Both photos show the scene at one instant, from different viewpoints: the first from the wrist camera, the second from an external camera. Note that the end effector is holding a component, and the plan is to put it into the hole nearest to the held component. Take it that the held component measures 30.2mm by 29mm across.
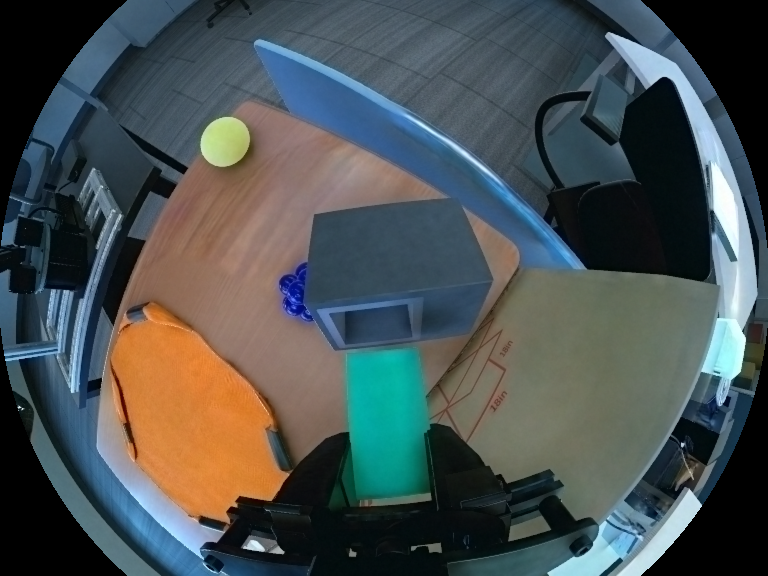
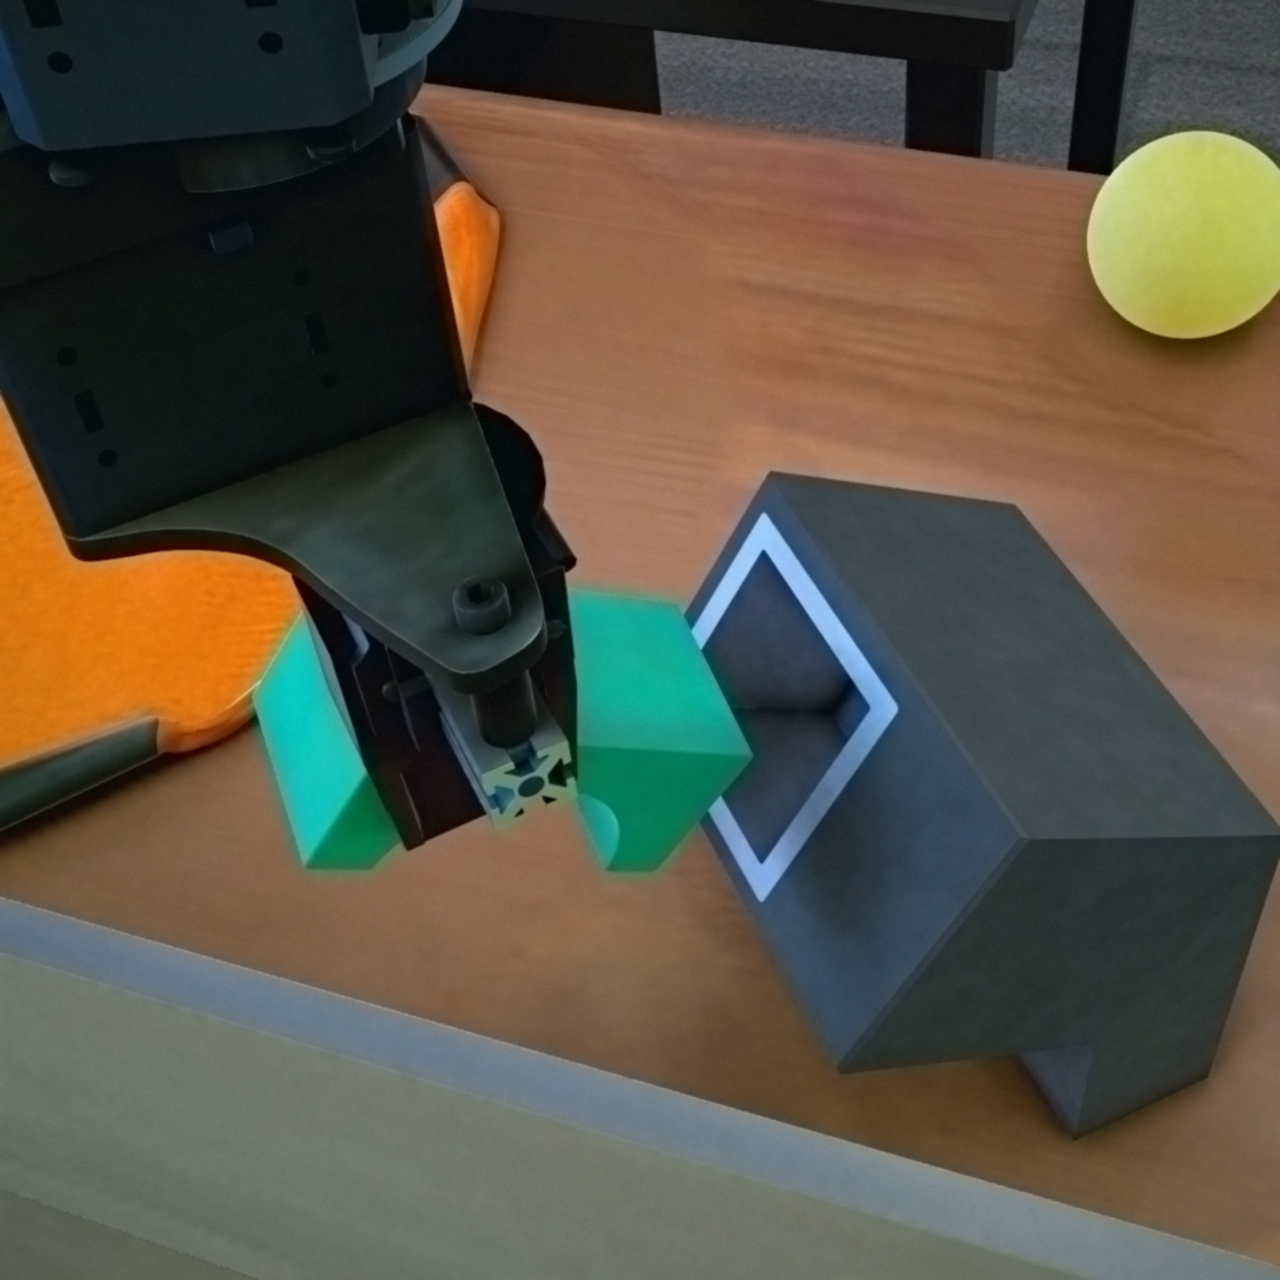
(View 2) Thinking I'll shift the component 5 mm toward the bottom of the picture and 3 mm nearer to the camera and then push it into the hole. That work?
No. That move goes the wrong way. Swing the component's rear end 2.2° further from the camera, pivoting on its leading end. Turn it 5.2° anticlockwise, as seen from its rear end. Move the component 5 mm toward the top of the picture and 3 mm nearer to the camera. Then slide it straight in.
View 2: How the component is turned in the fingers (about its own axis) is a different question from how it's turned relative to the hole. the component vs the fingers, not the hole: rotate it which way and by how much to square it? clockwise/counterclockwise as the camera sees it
counterclockwise, 7.8°
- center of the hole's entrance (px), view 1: [375, 326]
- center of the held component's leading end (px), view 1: [382, 362]
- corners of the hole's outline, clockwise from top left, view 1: [328, 313], [413, 303], [412, 337], [345, 344]
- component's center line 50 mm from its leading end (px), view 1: [393, 471]
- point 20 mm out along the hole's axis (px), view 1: [378, 367]
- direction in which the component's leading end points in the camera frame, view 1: [-0.09, -0.79, 0.61]
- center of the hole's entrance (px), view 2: [762, 705]
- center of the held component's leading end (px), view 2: [667, 737]
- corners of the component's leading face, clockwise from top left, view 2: [680, 601], [756, 755], [655, 873], [588, 721]
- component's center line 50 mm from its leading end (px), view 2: [382, 718]
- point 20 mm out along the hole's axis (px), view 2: [659, 701]
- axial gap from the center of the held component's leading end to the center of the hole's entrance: 16 mm
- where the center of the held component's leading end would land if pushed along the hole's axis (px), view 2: [749, 739]
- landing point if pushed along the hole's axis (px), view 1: [379, 331]
